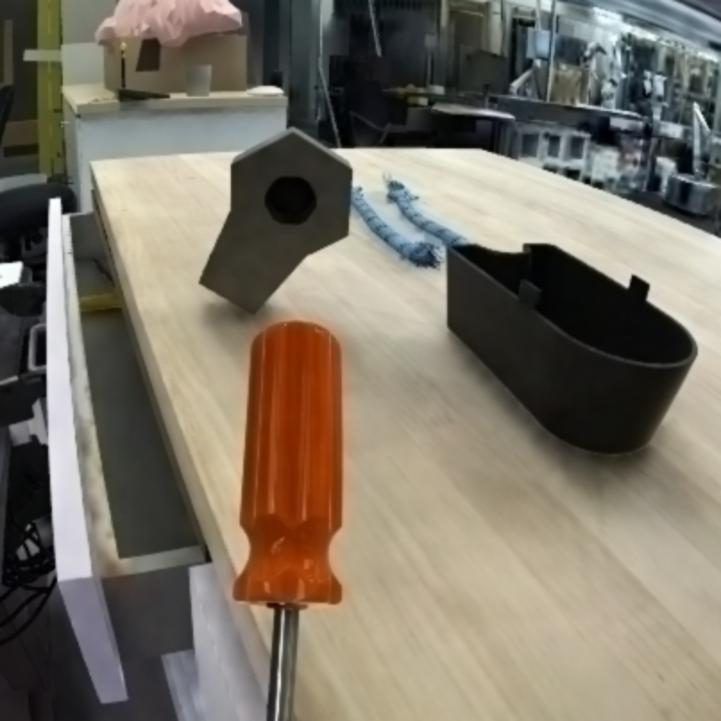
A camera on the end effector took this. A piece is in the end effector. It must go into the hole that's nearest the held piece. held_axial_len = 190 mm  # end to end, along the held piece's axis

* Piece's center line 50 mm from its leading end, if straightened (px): (295, 429)
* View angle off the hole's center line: 15°
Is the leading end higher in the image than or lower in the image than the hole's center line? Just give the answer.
Higher
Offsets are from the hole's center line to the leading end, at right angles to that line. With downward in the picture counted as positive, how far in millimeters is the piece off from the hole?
-3.7 mm
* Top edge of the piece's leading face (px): (298, 316)
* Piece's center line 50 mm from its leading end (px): (292, 485)
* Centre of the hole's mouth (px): (290, 200)
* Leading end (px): (296, 337)
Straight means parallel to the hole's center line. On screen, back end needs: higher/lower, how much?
Higher, 32°
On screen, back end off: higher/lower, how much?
Lower, 32°
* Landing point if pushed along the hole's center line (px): (294, 195)
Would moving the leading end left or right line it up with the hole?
Left
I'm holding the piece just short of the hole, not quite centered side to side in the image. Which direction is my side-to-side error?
Rightward.
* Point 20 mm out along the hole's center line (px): (290, 209)
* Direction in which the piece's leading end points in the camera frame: [0.08, -0.83, 0.56]
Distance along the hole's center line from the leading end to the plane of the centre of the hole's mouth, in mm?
Can't tell exactly when looking along the axis: about 179 to 217 mm. A side view would settle it.
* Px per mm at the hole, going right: 1.6
